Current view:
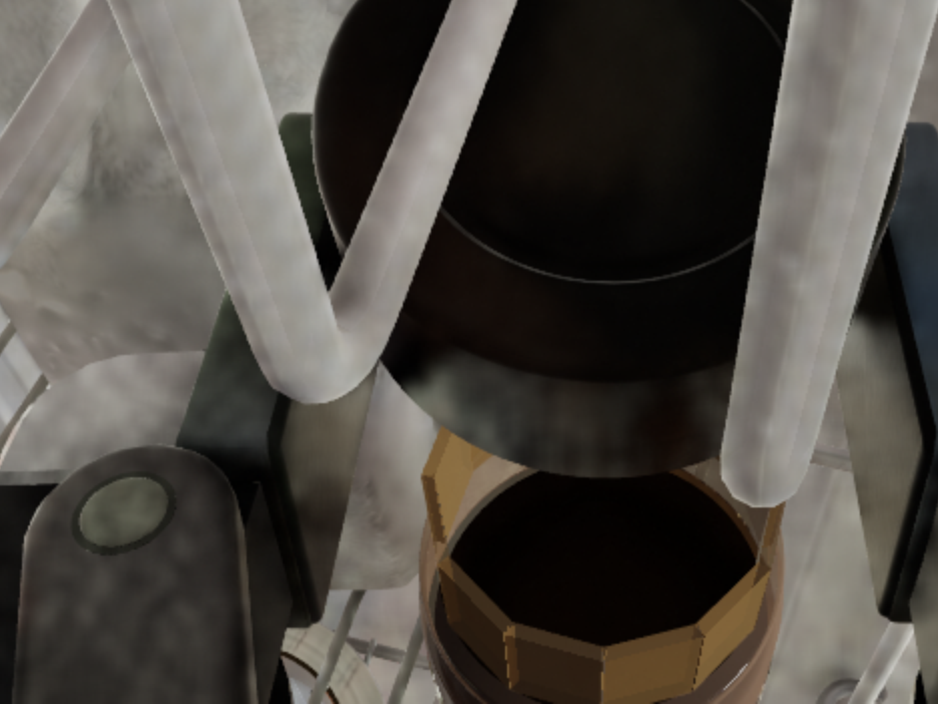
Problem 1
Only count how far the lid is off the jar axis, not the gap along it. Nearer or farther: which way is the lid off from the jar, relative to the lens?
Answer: Farther
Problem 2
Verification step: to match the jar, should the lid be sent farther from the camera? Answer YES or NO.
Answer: NO
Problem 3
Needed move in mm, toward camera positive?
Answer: 5 mm
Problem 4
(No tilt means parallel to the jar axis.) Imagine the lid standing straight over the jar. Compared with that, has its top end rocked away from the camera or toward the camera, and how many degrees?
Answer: Toward the camera, 8 degrees.
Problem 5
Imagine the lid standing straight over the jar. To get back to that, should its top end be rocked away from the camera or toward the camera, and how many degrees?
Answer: Away from the camera, 8 degrees.
